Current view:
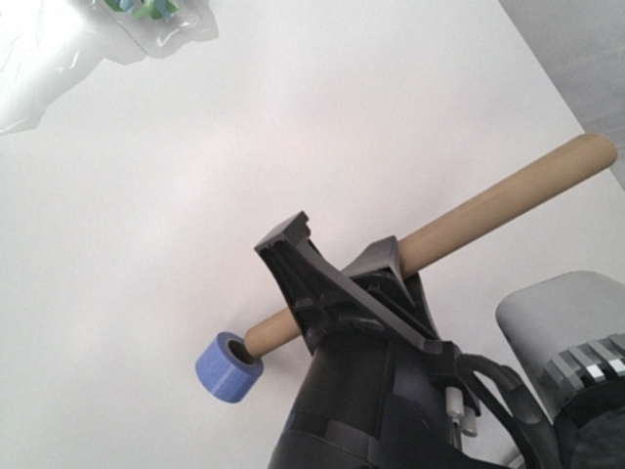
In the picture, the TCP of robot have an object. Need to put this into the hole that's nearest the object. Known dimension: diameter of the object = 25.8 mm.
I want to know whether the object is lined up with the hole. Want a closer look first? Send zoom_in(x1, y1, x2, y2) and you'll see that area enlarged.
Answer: zoom_in(190, 290, 290, 390)
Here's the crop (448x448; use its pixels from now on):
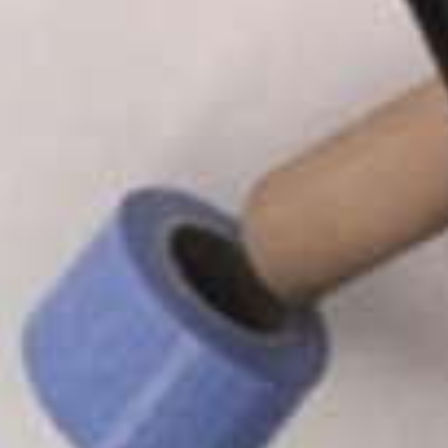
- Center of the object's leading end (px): (282, 240)
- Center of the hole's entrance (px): (229, 278)
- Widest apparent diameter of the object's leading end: 134 px
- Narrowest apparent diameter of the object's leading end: 82 px
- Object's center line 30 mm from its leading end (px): (403, 172)
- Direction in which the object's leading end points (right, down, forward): [-0.82, 0.53, 0.22]
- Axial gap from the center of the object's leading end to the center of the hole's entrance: 5 mm
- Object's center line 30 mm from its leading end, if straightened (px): (382, 116)
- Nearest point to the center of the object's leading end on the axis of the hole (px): (249, 253)
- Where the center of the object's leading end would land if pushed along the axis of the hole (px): (264, 263)
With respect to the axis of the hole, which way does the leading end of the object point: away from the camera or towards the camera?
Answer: Away
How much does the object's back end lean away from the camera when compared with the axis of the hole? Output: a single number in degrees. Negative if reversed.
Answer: -20
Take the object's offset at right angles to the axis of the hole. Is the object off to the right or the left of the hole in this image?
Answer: The right
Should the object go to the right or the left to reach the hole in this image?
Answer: The left
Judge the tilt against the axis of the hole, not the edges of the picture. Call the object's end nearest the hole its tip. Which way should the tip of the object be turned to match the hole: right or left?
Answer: Right
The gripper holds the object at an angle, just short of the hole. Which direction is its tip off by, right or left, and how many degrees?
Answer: Left, 19 degrees
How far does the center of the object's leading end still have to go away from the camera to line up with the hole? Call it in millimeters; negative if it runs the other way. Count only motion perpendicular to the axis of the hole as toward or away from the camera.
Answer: -16
